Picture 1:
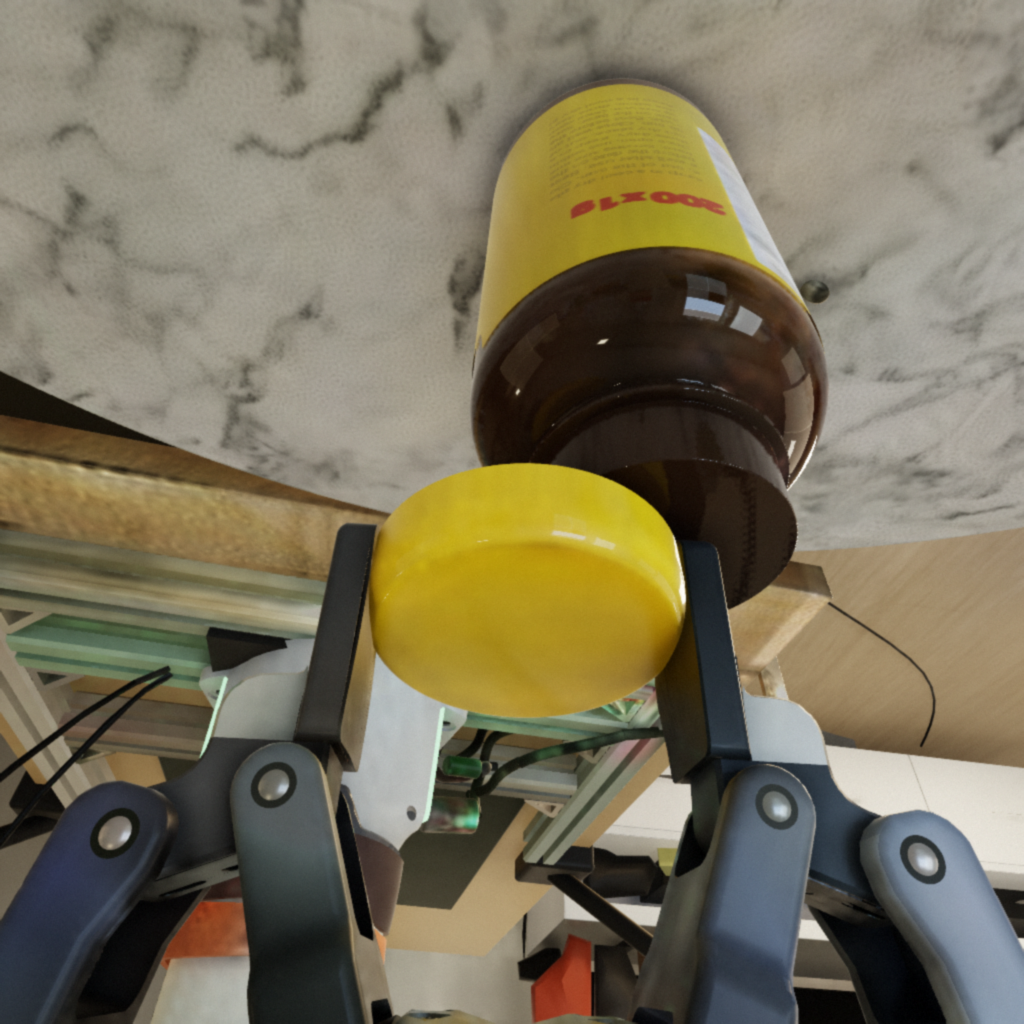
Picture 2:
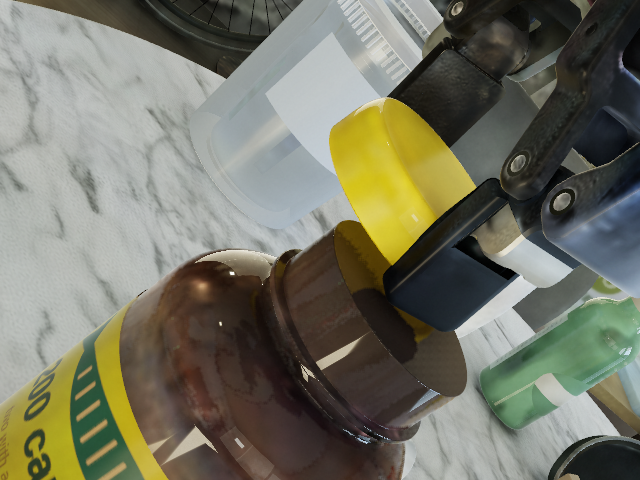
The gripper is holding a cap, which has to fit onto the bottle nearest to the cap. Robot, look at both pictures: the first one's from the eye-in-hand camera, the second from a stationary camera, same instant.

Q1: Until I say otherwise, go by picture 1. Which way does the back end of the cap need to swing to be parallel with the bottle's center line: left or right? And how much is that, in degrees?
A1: 1 deg left
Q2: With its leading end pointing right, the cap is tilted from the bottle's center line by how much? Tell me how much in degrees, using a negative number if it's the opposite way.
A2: -1
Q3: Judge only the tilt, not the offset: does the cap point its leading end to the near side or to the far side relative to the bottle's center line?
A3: far side
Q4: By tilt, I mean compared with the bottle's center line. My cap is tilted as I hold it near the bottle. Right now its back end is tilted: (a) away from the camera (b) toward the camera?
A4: b
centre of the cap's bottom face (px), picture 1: [524, 576]
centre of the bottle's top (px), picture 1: [662, 554]
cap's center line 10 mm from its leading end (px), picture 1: [524, 620]
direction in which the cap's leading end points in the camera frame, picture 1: [0.02, -0.71, 0.71]
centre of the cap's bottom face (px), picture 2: [399, 217]
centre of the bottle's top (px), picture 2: [402, 305]
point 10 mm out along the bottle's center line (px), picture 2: [436, 281]
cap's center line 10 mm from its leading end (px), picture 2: [431, 195]
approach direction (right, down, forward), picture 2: [-0.74, 0.56, 0.37]
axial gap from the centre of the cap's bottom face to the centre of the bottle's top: 5.9 mm
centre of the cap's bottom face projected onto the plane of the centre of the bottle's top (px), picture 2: [381, 230]
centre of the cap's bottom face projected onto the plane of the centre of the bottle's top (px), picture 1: [525, 551]
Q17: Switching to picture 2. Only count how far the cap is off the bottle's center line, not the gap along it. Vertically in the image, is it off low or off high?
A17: High
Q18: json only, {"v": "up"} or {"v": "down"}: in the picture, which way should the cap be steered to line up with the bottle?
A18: {"v": "down"}
